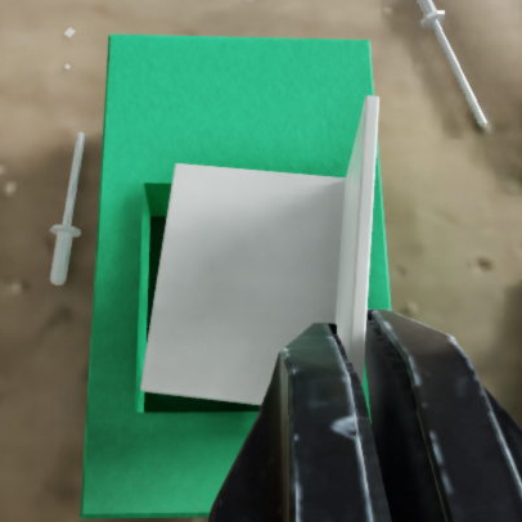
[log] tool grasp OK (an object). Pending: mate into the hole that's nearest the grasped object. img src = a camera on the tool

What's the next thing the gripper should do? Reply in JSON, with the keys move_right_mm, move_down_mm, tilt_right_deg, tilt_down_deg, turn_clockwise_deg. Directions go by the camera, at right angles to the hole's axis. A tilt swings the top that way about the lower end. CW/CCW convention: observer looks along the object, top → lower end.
{"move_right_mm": -3.2, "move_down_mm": 0.7, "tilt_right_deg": 6, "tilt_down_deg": 0, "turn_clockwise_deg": -7}
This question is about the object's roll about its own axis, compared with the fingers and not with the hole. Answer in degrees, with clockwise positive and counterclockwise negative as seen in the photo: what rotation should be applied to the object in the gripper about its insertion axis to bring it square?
-6°
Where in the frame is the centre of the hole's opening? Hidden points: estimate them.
[233, 291]
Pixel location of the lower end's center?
[252, 282]
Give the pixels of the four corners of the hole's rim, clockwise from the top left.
[143, 182], [321, 184], [333, 411], [134, 412]
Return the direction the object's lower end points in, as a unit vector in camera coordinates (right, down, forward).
[0.05, 0.32, 0.94]
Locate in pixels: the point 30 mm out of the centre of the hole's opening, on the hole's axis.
[243, 247]
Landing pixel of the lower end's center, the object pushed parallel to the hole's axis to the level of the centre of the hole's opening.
[251, 288]
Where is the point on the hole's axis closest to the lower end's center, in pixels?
[235, 286]
